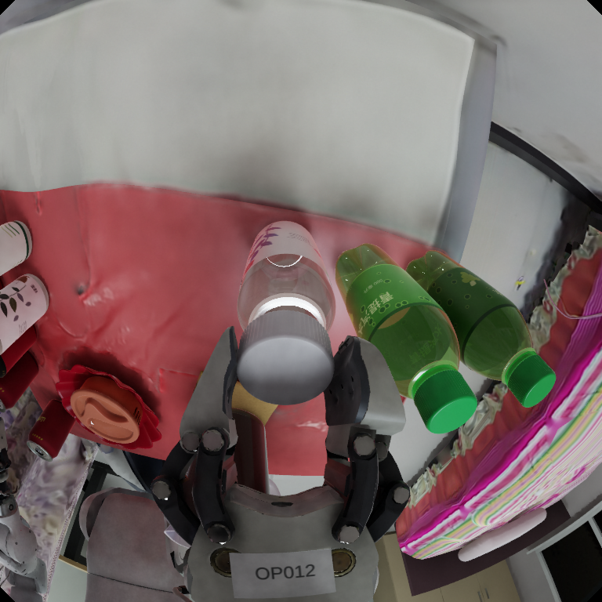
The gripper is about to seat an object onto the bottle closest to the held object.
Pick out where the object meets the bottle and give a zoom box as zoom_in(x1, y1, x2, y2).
zoom_in(170, 260, 360, 450)
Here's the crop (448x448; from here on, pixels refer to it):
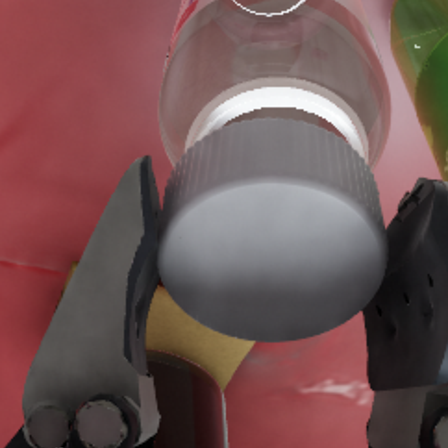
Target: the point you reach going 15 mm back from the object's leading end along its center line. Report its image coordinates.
(271, 260)
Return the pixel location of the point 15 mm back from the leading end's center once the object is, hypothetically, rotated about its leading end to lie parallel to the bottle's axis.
(273, 259)
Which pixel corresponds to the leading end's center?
(271, 209)
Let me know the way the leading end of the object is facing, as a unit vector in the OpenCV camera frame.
[-0.05, -0.48, 0.87]
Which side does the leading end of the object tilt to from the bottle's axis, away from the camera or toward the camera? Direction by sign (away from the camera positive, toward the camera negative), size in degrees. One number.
-1
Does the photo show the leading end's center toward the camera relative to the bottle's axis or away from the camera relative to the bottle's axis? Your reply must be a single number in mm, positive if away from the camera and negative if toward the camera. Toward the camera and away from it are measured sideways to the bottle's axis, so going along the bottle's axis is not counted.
-7
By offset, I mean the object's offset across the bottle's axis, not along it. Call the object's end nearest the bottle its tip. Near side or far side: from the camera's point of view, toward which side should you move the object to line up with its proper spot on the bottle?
Far side
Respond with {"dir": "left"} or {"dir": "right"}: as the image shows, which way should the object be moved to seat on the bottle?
{"dir": "right"}
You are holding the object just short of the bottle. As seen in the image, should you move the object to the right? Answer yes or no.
Yes
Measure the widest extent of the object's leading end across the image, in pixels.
215 px
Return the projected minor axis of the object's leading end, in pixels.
168 px
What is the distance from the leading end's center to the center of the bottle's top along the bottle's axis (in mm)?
22 mm
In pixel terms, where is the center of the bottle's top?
(277, 176)
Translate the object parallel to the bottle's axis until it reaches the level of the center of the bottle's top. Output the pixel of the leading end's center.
(269, 150)
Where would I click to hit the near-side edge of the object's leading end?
(267, 116)
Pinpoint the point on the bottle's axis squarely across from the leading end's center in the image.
(280, 236)
